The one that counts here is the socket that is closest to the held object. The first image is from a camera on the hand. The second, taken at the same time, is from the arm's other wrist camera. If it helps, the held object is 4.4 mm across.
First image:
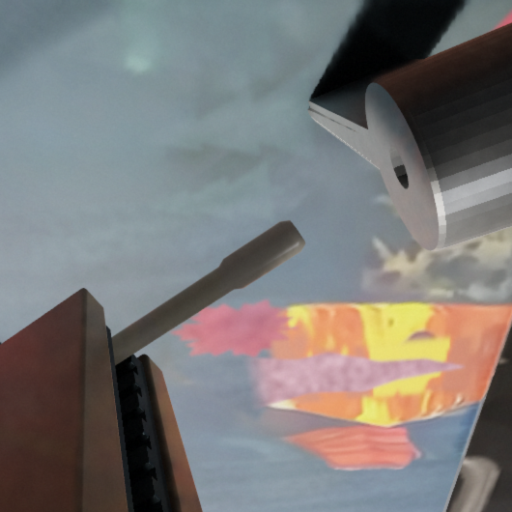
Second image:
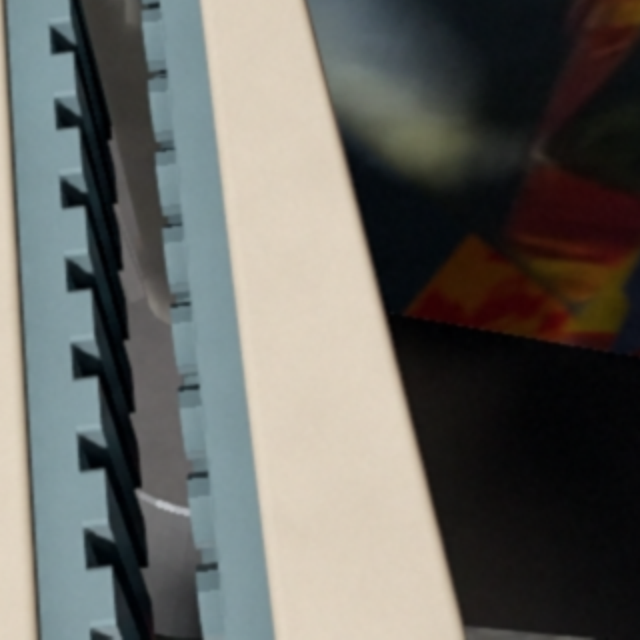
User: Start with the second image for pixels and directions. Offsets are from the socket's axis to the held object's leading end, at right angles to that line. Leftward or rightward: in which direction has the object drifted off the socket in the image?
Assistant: Leftward

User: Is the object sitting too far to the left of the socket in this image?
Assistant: Yes

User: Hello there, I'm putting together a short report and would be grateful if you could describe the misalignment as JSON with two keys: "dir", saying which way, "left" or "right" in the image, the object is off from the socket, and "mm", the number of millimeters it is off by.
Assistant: {"dir": "left", "mm": 3}

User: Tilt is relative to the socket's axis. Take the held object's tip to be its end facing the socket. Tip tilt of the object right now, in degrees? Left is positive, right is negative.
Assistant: -9°

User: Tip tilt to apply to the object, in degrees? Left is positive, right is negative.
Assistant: +9°

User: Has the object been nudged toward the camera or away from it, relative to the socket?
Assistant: Toward it

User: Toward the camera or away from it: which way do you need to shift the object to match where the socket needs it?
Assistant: Away

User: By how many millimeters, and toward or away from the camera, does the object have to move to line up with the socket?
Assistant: 1 mm away from the camera.

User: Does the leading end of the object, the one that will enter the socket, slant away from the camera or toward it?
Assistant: away
